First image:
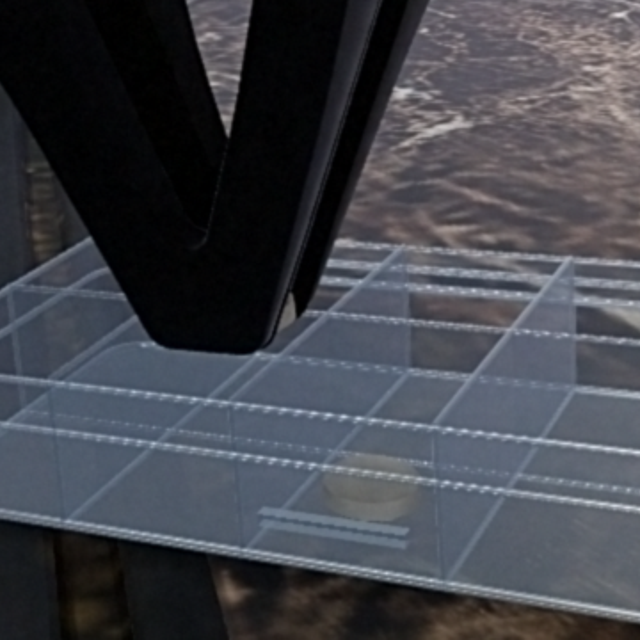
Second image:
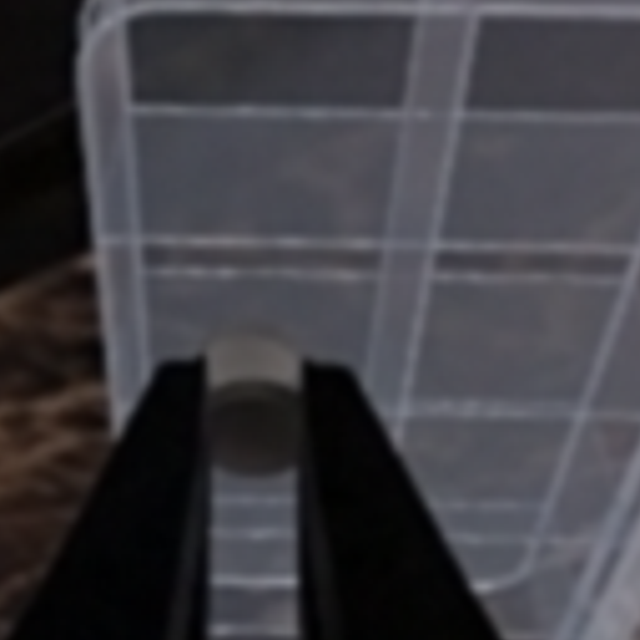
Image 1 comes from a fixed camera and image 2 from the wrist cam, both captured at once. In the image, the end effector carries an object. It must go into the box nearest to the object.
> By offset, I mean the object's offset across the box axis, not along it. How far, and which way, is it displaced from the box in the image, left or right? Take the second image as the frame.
0.7 mm left
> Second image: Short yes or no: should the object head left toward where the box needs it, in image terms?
No
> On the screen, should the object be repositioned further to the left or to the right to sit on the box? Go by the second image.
It should be repositioned further to the right.
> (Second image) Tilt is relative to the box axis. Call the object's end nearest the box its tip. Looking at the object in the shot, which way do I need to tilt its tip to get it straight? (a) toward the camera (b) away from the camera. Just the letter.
a
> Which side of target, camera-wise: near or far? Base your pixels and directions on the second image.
Far.
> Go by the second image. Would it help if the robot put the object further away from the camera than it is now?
No
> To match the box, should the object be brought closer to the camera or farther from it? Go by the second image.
Closer
